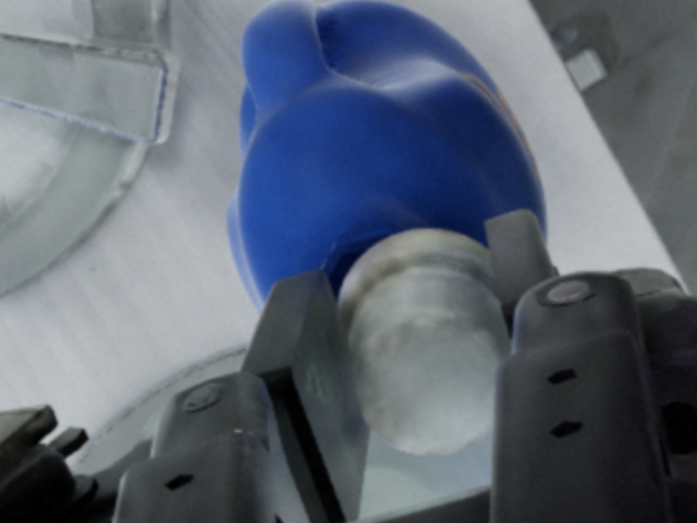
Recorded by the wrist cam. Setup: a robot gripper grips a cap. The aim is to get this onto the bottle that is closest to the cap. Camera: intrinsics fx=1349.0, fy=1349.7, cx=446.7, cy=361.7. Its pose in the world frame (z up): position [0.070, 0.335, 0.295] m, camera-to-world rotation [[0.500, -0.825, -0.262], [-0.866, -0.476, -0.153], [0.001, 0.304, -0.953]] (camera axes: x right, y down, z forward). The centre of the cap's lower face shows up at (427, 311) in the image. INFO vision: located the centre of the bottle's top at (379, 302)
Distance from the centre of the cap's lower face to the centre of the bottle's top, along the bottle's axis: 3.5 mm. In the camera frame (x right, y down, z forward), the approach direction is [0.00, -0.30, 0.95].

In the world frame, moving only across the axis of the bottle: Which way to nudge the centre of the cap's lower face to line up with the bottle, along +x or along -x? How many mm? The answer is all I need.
-x, 3.1 mm
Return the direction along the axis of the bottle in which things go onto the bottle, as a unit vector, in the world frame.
[0.00, 0.00, -1.00]
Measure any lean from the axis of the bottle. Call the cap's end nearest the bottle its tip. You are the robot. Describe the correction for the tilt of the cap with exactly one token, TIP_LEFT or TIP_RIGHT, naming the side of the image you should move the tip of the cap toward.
TIP_RIGHT
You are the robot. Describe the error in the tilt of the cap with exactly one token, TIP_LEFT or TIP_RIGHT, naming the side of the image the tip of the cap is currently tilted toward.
TIP_LEFT
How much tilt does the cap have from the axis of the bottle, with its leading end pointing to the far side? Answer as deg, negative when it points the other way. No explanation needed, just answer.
-8
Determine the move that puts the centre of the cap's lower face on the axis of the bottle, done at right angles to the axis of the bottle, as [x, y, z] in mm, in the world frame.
[-3.1, 6.0, 0.0]
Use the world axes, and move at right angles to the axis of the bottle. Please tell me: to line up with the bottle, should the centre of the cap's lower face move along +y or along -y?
+y
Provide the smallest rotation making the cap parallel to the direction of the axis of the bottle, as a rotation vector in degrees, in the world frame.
[-6, 7, 0]
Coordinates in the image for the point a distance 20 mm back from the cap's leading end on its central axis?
(431, 377)
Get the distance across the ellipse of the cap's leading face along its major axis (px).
180 px
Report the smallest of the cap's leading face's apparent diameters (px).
164 px
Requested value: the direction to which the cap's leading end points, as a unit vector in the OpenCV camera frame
[-0.03, -0.44, 0.90]
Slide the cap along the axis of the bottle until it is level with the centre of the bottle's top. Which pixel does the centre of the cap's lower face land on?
(428, 304)
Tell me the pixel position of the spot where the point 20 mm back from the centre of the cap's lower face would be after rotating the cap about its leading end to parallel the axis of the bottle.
(425, 355)
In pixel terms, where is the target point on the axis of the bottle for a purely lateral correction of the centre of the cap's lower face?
(378, 309)
